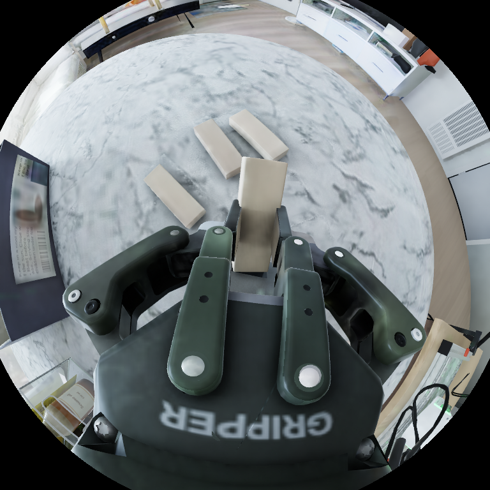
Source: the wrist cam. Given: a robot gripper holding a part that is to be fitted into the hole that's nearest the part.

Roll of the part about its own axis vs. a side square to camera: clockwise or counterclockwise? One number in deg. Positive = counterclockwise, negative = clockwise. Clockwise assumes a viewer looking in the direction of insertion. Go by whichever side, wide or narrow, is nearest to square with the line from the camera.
+14.0
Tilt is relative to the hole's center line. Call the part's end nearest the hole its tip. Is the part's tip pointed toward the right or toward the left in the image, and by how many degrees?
Toward the right, 6.4°
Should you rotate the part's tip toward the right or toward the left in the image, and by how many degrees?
Toward the left, 6.4°
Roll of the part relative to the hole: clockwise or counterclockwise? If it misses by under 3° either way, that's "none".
counterclockwise
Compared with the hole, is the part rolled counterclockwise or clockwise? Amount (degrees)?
counterclockwise, 10.6°
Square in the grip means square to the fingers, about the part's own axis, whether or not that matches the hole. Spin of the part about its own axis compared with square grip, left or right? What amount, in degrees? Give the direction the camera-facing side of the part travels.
right, 11.9°
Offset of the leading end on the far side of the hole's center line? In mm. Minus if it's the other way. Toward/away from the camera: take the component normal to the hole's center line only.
-0.2
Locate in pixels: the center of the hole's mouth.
[249, 268]
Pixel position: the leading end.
[249, 266]
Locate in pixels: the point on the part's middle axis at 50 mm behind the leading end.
[259, 199]
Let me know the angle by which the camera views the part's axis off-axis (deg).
56.5°
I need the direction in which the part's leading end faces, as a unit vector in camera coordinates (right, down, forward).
[-0.11, 0.88, 0.45]
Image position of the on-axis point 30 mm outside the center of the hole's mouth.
[260, 232]
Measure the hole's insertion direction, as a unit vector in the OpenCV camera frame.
[-0.22, 0.86, 0.47]
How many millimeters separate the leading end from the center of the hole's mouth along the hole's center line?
1.7 mm
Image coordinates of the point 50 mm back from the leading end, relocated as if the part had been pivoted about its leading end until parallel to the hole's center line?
[267, 201]
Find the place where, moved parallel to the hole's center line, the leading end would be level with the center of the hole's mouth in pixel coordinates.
[248, 268]
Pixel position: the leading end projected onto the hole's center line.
[250, 266]
